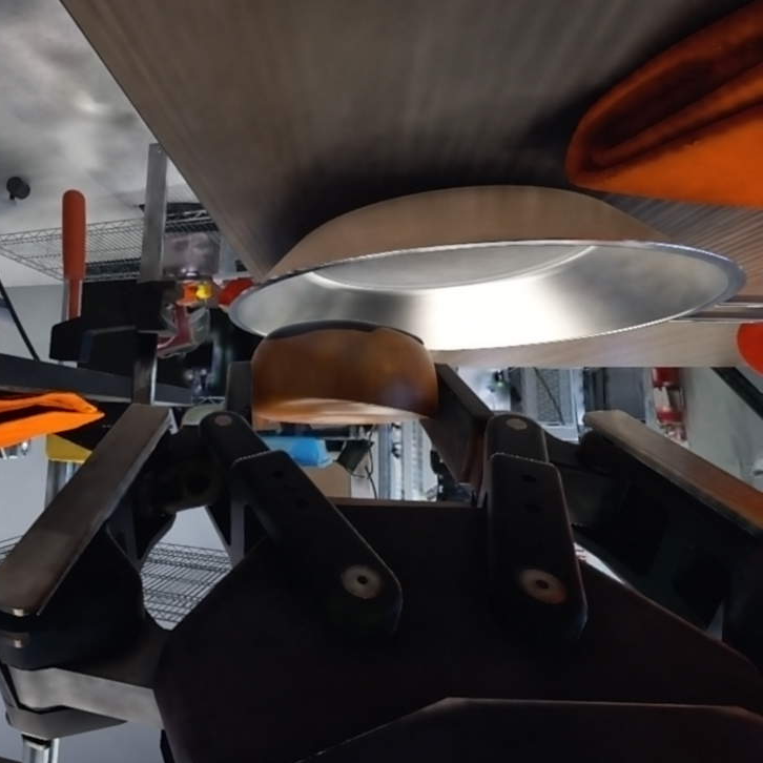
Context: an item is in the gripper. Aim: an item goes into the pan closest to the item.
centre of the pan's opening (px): (438, 318)
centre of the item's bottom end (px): (340, 334)
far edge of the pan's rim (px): (424, 348)
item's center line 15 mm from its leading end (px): (340, 378)
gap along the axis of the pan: 5 mm
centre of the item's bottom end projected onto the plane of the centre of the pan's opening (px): (340, 320)
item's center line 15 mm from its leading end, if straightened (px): (340, 379)

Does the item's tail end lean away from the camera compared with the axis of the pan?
no

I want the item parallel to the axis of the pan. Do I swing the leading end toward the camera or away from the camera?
toward

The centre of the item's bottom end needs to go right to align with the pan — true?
yes

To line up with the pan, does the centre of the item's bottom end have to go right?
yes

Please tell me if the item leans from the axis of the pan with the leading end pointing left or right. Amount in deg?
0°
